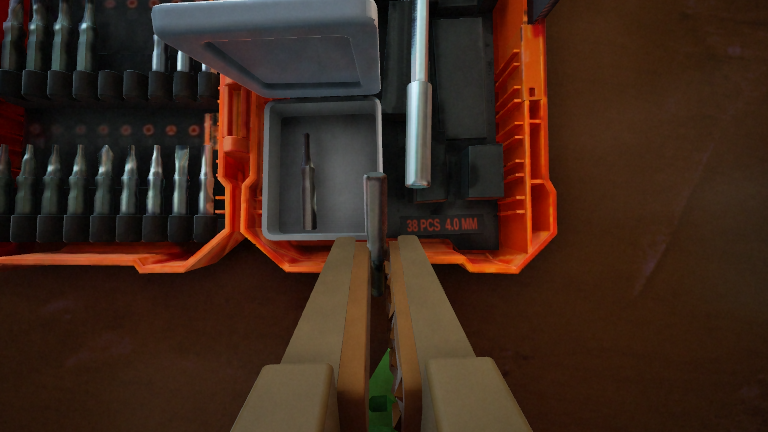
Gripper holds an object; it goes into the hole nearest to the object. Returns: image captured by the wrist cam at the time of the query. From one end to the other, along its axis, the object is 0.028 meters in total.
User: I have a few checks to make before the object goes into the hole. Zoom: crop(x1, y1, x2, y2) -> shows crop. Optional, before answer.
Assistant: crop(210, 62, 580, 432)
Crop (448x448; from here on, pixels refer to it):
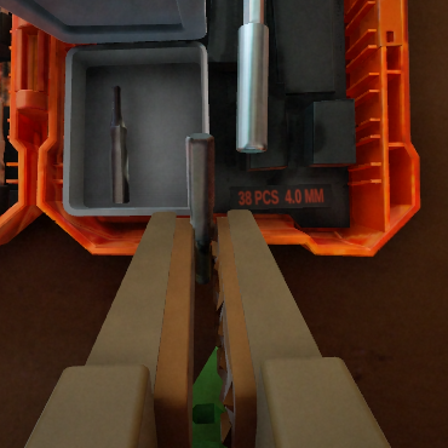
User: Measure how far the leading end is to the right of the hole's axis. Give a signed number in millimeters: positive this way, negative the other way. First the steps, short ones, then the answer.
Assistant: Leading end at (203, 280), hole at (205, 413)
Gap along the axis ≈ 19.2 mm
Pushed straight in, it lands at (207, 384)
Its miss has a component of 2.7 px to the right
Scale that way ≈ 5.76 px/mm
Offset = 2.7 / 5.76 = 0.5 mm
Answer: +0.5
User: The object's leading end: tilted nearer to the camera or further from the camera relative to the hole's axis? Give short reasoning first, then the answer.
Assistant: If it were straight, the object would be seen about 77° from end-on
It's seen about 51° from end-on
Its rear end leans 77 - 51 = 26° nearer to the camera, so its leading end points further from the camera
Answer: further
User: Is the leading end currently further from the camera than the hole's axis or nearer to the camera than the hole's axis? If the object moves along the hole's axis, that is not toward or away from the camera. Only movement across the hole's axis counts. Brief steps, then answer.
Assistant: Leading end at (203, 280), hole at (205, 413)
Gap along the axis ≈ 19.2 mm
Pushed straight in, it lands at (207, 384)
Its miss has a component of 28.1 px further from the camera
Scale that way ≈ 3.3 px/mm
Offset = 28.1 / 3.3 = 8.5 mm
Answer: further
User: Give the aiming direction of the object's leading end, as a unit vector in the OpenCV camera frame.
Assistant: [0.01, 0.92, 0.40]
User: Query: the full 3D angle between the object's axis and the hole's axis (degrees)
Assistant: 26°
